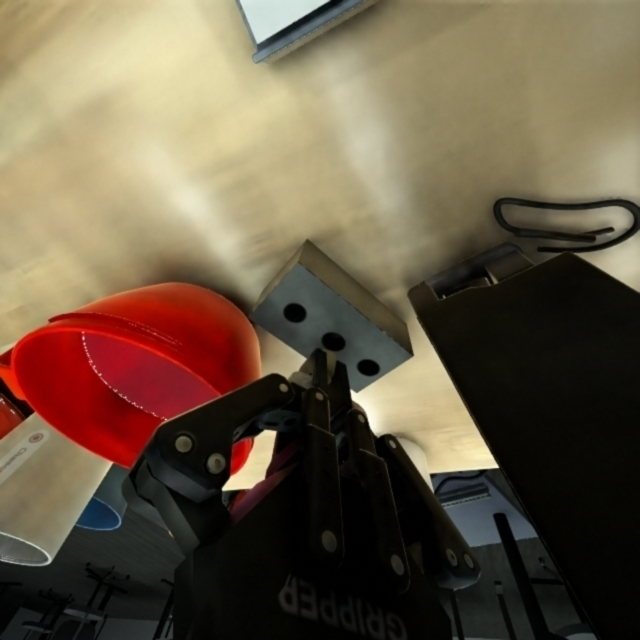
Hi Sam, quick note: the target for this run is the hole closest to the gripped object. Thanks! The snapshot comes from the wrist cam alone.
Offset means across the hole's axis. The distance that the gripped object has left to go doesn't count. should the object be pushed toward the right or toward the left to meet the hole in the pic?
toward the right
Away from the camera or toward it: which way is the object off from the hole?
away
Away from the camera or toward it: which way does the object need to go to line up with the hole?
toward
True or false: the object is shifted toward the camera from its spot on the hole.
False
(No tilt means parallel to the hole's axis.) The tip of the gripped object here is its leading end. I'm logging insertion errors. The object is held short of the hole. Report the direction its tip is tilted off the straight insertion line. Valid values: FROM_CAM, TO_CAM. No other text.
TO_CAM
